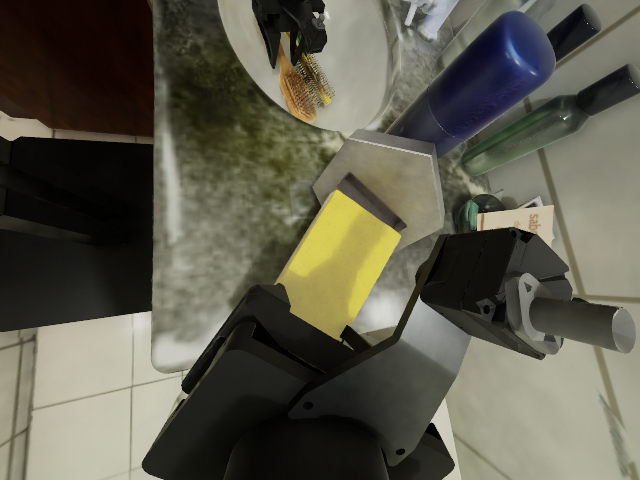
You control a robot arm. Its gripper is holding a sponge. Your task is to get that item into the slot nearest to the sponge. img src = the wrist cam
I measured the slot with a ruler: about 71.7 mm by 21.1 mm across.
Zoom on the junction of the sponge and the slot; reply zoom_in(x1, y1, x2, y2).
zoom_in(250, 70, 500, 320)
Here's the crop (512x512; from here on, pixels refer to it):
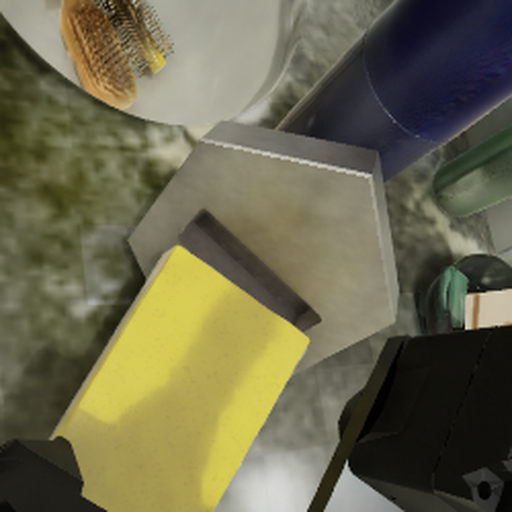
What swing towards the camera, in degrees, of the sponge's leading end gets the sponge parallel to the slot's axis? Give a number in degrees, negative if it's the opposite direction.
-35
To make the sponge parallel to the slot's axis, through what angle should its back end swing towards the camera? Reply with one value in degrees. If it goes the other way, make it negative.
35
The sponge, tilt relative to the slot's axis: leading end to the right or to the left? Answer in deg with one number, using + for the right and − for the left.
2
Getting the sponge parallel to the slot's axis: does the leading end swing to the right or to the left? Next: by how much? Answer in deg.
2 degrees left
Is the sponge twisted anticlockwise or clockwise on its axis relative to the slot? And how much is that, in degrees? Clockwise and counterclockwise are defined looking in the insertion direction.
2 degrees clockwise
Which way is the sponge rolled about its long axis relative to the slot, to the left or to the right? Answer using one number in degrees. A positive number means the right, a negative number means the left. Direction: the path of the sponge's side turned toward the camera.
2
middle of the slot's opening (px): (248, 278)
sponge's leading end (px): (238, 293)
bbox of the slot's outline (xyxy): [175, 206, 325, 341]
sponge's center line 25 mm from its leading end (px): (208, 344)
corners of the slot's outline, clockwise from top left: (202, 206), (325, 319), (288, 341), (175, 238)
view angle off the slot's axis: 35 degrees
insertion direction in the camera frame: [0.45, -0.63, 0.64]
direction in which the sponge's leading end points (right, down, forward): [0.52, -0.85, 0.09]
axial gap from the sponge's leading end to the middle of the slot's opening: 13.4 mm
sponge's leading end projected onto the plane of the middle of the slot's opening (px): (247, 277)
